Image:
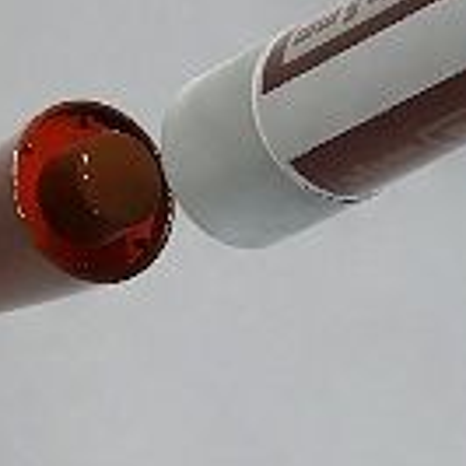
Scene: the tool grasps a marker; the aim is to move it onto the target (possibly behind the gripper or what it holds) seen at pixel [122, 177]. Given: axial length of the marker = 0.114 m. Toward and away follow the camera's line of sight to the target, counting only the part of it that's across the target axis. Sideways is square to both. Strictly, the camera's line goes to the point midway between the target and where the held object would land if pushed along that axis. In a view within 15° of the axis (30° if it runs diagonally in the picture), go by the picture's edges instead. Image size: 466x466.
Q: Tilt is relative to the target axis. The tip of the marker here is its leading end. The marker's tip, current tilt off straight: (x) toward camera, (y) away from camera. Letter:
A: x
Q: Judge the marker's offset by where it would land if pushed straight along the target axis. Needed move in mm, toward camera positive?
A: 1.1 mm
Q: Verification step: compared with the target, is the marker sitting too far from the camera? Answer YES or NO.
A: YES
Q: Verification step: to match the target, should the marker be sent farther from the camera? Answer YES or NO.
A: NO
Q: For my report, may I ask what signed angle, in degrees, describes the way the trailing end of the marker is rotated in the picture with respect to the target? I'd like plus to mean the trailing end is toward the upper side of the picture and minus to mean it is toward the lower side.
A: +2°
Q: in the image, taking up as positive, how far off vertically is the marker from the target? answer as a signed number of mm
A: -3.5 mm
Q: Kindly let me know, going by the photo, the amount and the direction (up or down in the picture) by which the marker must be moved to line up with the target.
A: Up, 3.5 mm
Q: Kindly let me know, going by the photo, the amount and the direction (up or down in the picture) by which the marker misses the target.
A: Down, 3.5 mm
